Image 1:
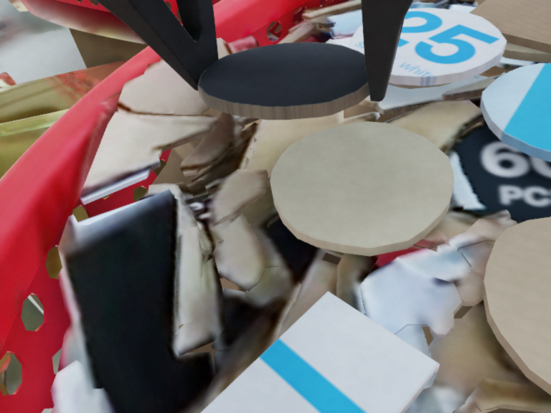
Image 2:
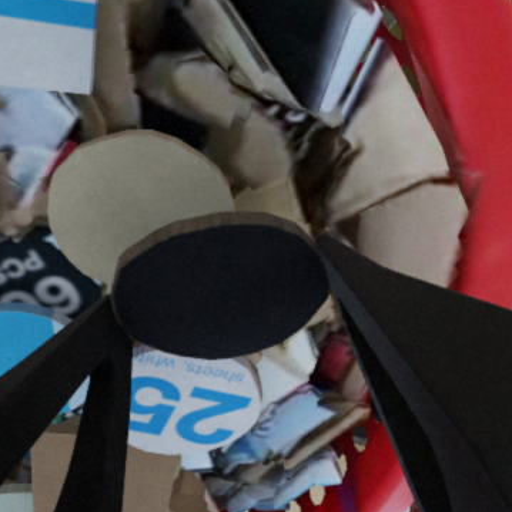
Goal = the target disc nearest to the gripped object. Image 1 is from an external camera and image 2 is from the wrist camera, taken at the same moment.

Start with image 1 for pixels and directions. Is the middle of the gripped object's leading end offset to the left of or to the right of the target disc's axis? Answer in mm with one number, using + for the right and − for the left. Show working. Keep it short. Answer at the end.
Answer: Leading end at [287, 82], target disc at [360, 176]
Gap along the axis ≈ 29.6 mm
Pushed straight on, it lands at [297, 156]
Its miss has a component of 61.6 px to the left
Scale that way ≈ 2.96 px/mm
Offset = 61.6 / 2.96 = 20.8 mm
So: -20.8

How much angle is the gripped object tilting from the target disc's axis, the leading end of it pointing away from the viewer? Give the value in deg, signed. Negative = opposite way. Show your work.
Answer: If it were straight, the gripped object would be seen about 60° from end-on
It's seen about 68° from end-on
Its back end leans 68 - 60 = 8° away from the viewer, so its leading end points toward the viewer
So: -8

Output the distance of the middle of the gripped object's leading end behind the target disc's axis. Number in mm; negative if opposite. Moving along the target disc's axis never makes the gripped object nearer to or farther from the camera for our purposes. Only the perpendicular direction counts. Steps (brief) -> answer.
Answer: Image 1: leading end at [287, 82], target disc at [360, 176]
Image 2: leading end at [220, 286], target disc at [140, 219]
Let g be the gap along the axis, d the offset away from image 1's camera, and s the offset to the right in image 1
s ≈ -20.8 mm
In image 1 it looks 29.4 mm out along the axis: 0.75 g + 0.66 d + 0.06 s = 29.4
In image 2 it looks 23.5 mm across the axis (right is positive): 0.75 d - 0.67 s = 23.5
Solving: g = 29.6 mm, d = 12.8 mm
So: 12.8

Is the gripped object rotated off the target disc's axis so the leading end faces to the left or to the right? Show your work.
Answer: Leading end at [287, 82]
10 mm back along its center line: [285, 49]
If it were straight, that would be at [284, 51]
The difference has a component of 1.4 px to the right
At about 3.38 px/mm, that's 1.4 / 3.38 = 0.4 mm
Its back end leans asin(0.4 / 10) = 2° that way, so its leading end points to the left
So: left
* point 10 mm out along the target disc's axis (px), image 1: [360, 152]
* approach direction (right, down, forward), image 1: [0.13, 0.70, 0.70]
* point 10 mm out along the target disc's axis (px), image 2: [136, 240]
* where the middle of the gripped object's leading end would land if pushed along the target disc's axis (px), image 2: [217, 215]
